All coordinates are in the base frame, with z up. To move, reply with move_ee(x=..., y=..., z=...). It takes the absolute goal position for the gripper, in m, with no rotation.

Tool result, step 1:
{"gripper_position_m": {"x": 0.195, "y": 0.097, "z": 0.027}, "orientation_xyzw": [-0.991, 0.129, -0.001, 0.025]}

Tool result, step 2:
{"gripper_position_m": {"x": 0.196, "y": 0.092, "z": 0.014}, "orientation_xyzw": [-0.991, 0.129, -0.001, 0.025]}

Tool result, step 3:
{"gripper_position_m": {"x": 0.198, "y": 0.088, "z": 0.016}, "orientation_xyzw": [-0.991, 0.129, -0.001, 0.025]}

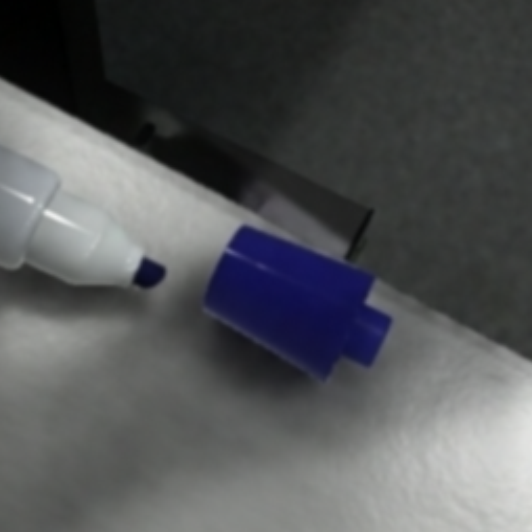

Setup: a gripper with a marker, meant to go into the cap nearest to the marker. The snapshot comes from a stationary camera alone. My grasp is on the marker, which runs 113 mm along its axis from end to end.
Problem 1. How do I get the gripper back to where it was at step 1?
move_ee(x=0.195, y=0.097, z=0.027)
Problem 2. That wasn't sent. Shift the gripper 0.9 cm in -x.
move_ee(x=0.189, y=0.088, z=0.016)
